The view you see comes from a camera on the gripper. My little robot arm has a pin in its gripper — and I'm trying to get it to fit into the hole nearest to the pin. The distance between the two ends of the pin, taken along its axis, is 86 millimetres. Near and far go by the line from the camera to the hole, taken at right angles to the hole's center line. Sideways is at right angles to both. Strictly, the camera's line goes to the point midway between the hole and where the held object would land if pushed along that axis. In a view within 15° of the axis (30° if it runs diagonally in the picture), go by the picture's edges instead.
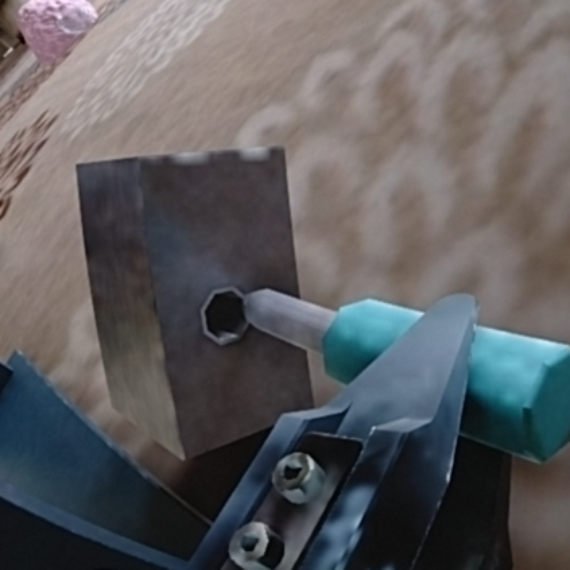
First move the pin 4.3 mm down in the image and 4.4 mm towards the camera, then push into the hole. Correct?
No. Swing the pin's tail end 5° up in the image and 2° away from the camera, pivoting on its leading end. Then make that move, and slide it straight in.
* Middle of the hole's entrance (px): (226, 315)
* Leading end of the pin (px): (249, 303)
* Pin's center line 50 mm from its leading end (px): (390, 355)
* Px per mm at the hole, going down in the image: 4.1
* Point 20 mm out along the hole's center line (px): (275, 329)
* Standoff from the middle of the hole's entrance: 1.8 mm
